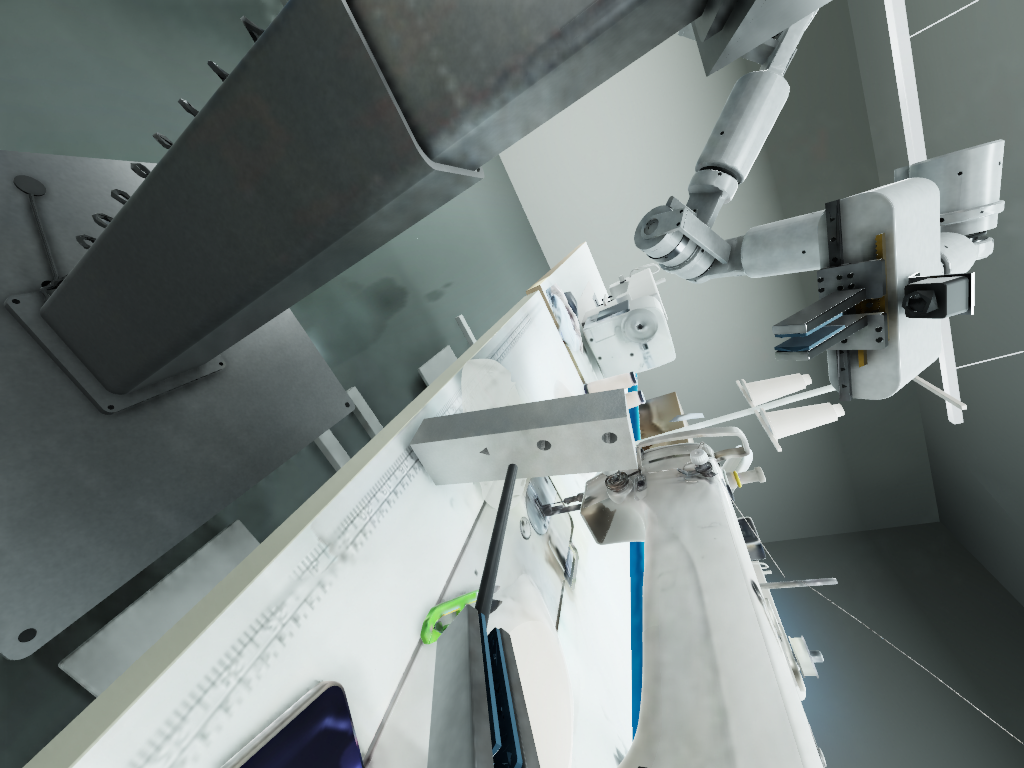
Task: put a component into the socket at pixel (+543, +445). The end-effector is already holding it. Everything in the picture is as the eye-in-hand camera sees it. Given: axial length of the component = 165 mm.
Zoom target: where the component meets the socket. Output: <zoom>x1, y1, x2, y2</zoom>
<zoom>460, 410, 580, 530</zoom>
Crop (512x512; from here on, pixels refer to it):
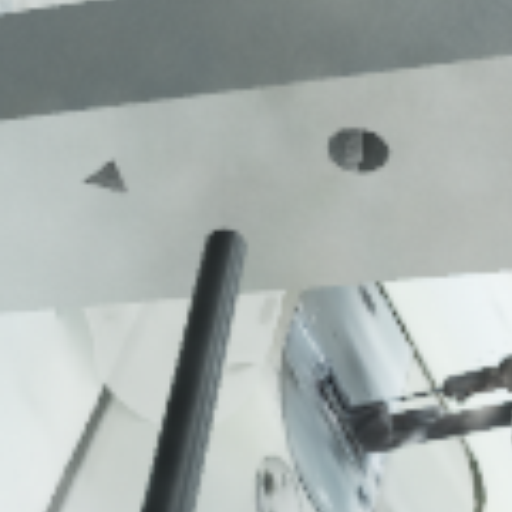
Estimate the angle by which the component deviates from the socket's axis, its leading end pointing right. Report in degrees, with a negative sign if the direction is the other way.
-1
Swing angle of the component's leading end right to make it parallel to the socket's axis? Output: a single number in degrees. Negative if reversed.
1
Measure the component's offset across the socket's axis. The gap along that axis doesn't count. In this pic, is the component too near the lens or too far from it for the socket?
Too far
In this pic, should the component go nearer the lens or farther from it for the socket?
Nearer
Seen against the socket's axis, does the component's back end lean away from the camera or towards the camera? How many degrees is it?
13° towards
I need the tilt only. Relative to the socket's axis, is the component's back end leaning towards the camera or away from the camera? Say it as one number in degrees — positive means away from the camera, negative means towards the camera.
-13
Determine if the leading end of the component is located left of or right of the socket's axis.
left
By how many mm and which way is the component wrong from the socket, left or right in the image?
19 mm left
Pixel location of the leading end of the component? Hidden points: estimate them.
(225, 246)
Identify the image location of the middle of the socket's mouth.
(358, 150)
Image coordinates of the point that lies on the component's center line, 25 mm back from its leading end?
(204, 342)
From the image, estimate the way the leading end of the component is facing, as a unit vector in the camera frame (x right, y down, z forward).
[0.13, -0.38, 0.92]
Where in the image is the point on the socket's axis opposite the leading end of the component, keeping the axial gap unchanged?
(343, 247)
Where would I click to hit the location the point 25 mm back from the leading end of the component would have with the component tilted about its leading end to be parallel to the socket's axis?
(196, 369)
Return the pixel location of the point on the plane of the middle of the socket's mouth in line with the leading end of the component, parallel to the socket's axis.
(248, 151)
